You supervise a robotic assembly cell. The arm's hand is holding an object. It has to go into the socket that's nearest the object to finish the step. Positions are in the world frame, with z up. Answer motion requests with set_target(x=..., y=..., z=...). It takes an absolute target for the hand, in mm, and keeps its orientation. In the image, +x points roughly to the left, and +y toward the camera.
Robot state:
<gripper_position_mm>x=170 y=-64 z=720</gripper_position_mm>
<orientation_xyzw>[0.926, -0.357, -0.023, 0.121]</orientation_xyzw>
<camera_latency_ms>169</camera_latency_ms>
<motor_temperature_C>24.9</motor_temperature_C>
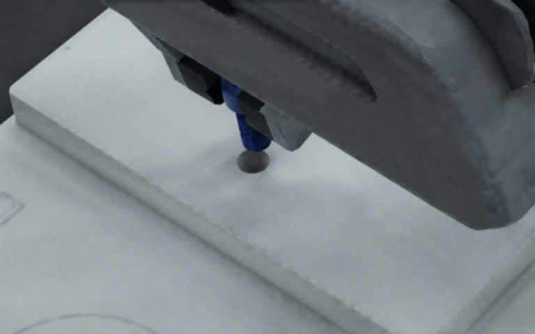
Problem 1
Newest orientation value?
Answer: [0.926, -0.357, -0.023, 0.121]

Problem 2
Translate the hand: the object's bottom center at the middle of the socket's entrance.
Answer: set_target(x=172, y=-63, z=714)

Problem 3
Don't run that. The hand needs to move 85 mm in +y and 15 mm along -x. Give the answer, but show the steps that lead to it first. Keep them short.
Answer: Now at x=170 y=-64 z=720
Move by x=-15 y=85 z=0
x: 170 - 15 = 155
y: -64 + 85 = 21
z: 720 + 0 = 720
So: set_target(x=155, y=21, z=720)
